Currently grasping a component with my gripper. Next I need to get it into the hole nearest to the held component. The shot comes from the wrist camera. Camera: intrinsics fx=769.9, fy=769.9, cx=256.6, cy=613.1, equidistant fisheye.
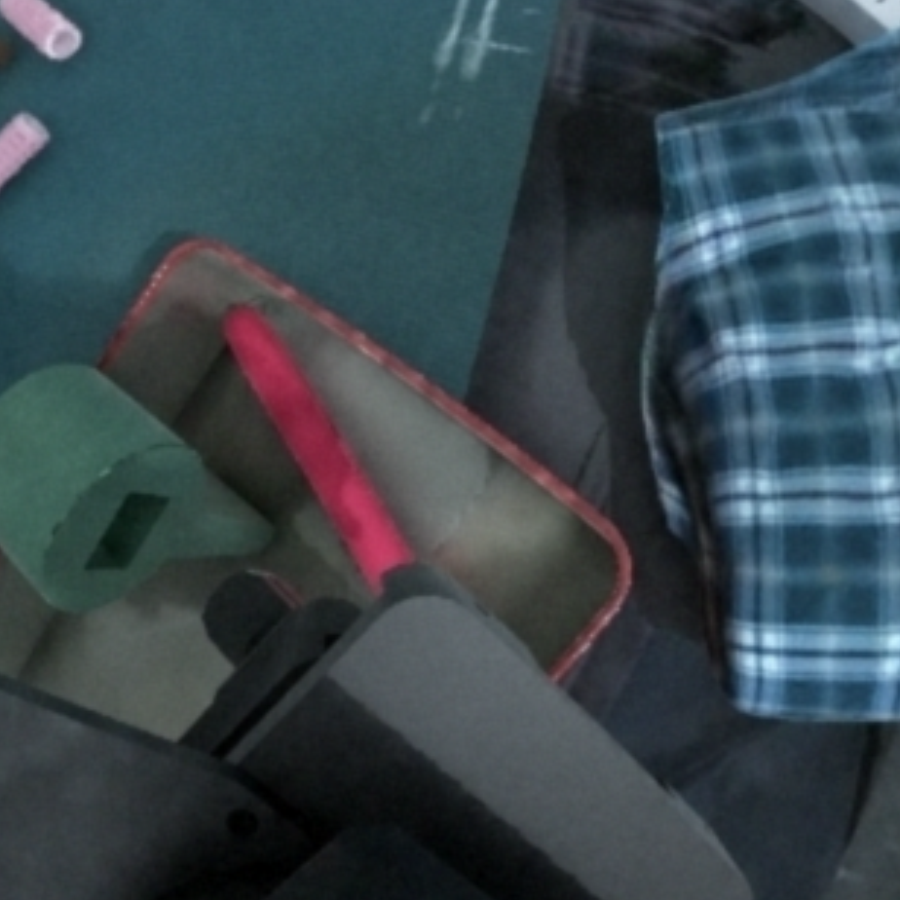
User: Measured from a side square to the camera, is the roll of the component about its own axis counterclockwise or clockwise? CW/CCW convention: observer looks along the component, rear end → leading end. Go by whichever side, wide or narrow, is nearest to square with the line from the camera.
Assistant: Counterclockwise
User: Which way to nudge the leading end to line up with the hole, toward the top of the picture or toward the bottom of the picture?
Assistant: Down
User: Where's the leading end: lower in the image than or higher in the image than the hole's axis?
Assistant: Higher
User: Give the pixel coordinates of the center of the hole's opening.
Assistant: [127, 532]
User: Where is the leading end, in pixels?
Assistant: [229, 589]
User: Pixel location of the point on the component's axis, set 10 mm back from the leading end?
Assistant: [254, 616]
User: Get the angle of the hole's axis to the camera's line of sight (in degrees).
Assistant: 60°
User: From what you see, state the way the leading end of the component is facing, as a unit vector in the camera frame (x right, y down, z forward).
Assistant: [-0.64, -0.70, 0.31]
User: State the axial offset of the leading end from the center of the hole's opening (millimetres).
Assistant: 33.6 mm
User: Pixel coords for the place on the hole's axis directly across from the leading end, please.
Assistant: [209, 611]
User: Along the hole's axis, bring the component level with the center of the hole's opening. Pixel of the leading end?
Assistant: [146, 511]
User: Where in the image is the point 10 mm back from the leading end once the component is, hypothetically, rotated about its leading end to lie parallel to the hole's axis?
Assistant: [256, 614]
